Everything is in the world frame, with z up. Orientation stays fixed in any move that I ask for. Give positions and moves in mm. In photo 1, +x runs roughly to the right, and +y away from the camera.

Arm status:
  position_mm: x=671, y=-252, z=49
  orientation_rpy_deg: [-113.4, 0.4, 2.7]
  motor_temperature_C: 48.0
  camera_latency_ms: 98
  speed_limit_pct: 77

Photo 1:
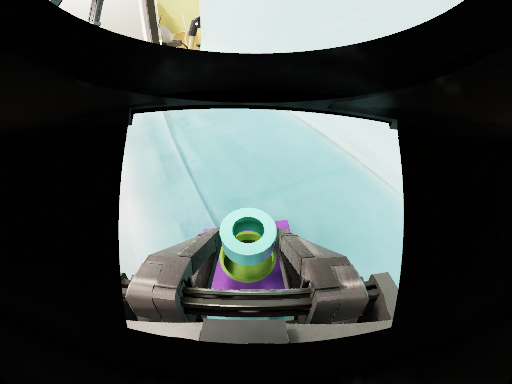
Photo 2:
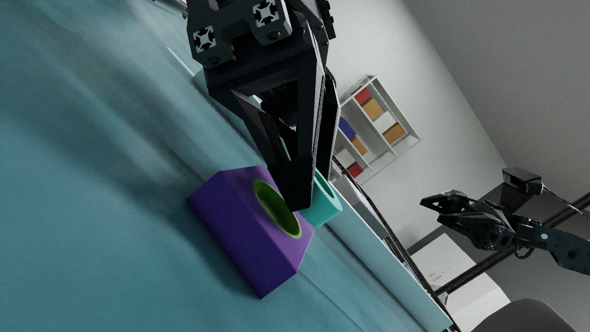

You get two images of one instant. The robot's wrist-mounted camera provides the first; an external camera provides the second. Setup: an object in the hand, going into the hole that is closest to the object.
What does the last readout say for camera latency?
98 ms
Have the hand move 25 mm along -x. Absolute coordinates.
x=646, y=-252, z=49
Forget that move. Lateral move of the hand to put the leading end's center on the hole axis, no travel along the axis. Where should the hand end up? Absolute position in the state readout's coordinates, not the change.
x=670, y=-257, z=49
